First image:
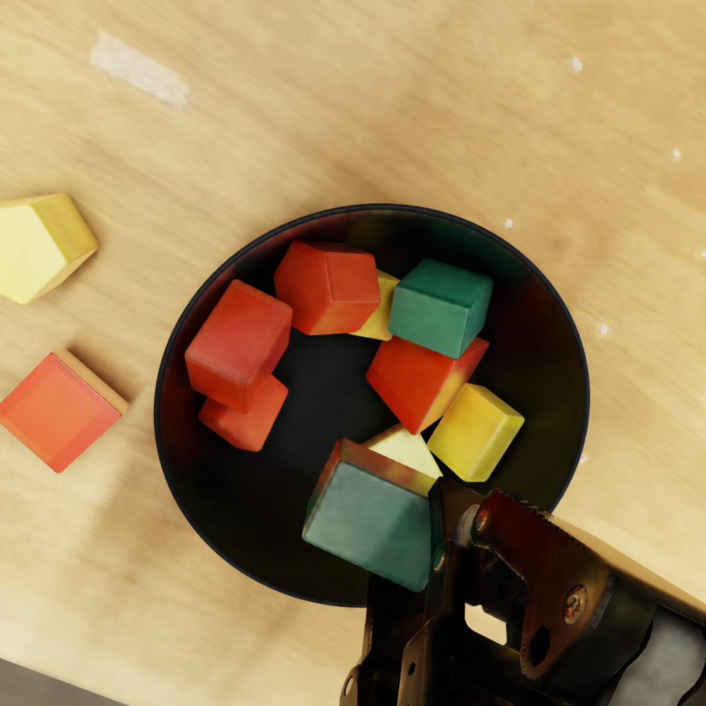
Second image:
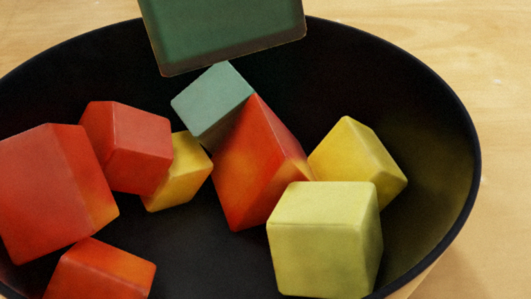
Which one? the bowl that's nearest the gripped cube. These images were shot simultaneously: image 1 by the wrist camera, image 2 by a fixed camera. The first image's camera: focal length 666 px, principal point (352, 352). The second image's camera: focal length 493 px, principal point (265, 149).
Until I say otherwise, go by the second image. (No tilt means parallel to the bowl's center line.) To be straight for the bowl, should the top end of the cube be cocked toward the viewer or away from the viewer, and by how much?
Toward the viewer, 8°

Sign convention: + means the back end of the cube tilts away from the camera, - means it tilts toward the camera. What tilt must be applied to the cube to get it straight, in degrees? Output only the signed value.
-8

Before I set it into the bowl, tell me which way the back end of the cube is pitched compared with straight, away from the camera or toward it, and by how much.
Away from the camera by 8°

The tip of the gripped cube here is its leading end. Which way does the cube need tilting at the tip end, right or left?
Left

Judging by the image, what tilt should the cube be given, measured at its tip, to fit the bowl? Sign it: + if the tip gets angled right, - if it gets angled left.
-11°

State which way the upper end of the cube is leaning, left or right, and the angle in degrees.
Left, 11 degrees

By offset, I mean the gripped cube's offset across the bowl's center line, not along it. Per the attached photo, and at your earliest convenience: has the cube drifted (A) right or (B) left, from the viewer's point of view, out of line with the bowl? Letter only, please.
A

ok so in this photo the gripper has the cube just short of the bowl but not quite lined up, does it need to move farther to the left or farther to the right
farther to the left

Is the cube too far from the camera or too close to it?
Too close to the camera, by 11.2 mm.

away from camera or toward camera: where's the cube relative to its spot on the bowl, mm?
toward camera, 11.2 mm

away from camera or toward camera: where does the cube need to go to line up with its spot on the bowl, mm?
away from camera, 11.2 mm
